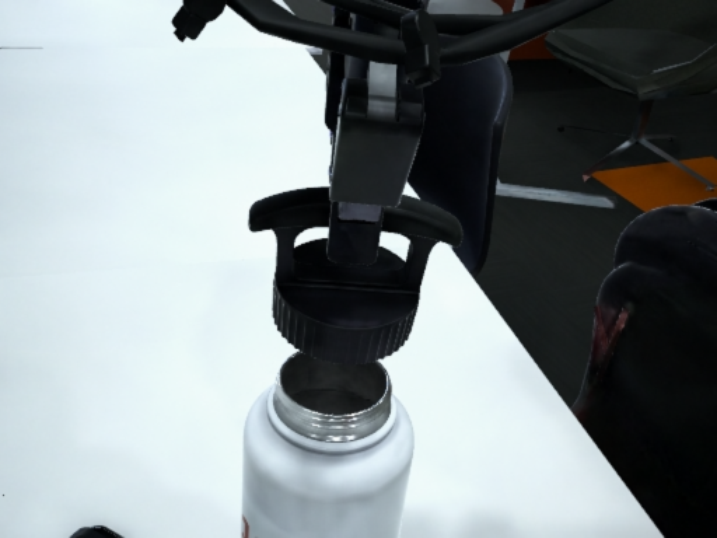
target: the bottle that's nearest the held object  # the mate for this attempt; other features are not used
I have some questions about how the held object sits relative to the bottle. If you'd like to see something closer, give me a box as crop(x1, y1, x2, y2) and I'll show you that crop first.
crop(230, 230, 470, 470)
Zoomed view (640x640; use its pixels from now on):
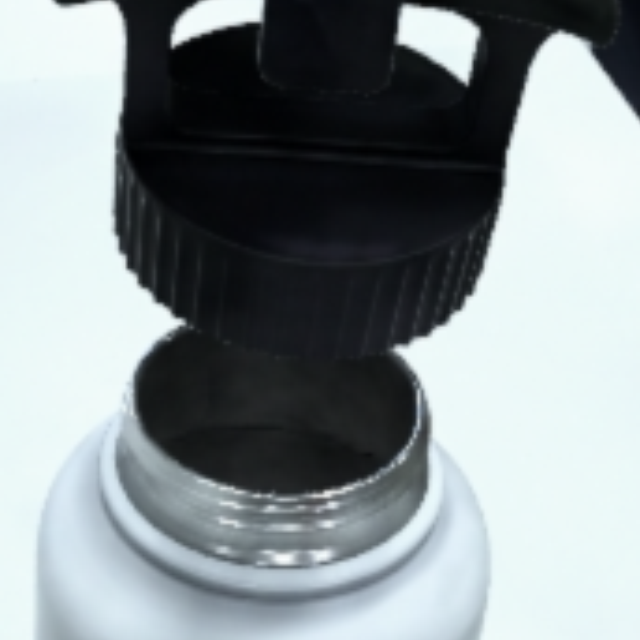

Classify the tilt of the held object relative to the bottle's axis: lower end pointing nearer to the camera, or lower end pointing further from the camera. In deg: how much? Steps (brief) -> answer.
If it were straight, the held object would be seen about 55° from end-on
It's seen about 50° from end-on
Its tail end leans 55 - 50 = 5° nearer to the camera, so its lower end points further from the camera
Answer: 5° further

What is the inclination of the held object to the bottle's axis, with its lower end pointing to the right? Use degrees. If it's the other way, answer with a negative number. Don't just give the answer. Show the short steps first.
Lower end at (299, 230)
30 mm back along its center line: (319, 99)
If it were straight, that would be at (312, 88)
The difference has a component of 8.2 px to the right
At about 5.73 px/mm, that's 8.2 / 5.73 = 1.4 mm
Its tail end leans asin(1.4 / 30) = 3° that way, so its lower end points to the left
Answer: -3
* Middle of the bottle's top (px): (278, 396)
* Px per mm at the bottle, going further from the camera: 3.3
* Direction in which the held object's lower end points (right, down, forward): [-0.13, 0.79, 0.60]
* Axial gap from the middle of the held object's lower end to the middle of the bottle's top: 38.2 mm
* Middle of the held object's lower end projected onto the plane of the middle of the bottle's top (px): (284, 395)
